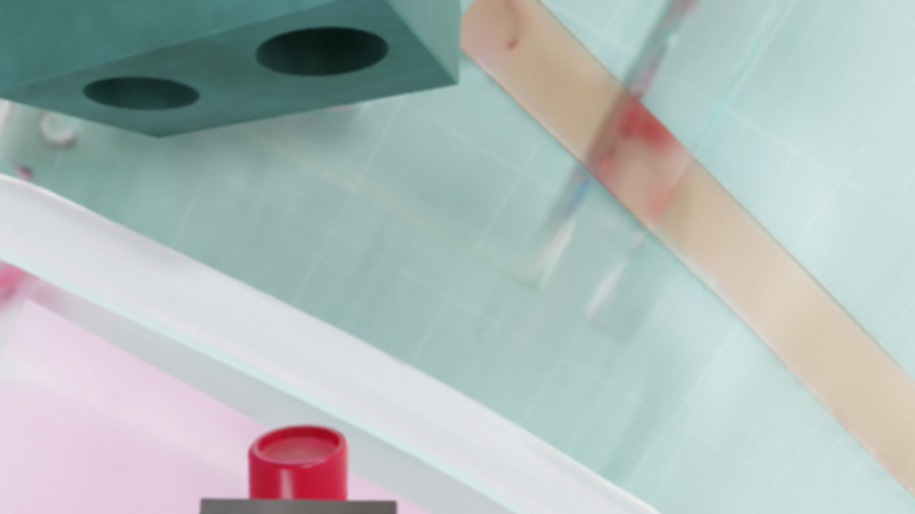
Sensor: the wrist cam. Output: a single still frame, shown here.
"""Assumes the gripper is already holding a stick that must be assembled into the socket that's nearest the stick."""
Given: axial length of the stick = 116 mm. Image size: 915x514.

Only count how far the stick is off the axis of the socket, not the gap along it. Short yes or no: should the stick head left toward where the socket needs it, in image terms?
No
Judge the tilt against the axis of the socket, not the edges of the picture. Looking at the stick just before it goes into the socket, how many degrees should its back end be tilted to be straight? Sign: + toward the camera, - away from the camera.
+4.9°
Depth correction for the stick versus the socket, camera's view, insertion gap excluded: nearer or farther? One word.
nearer
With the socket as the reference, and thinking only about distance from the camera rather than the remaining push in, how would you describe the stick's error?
Further from the camera than the target
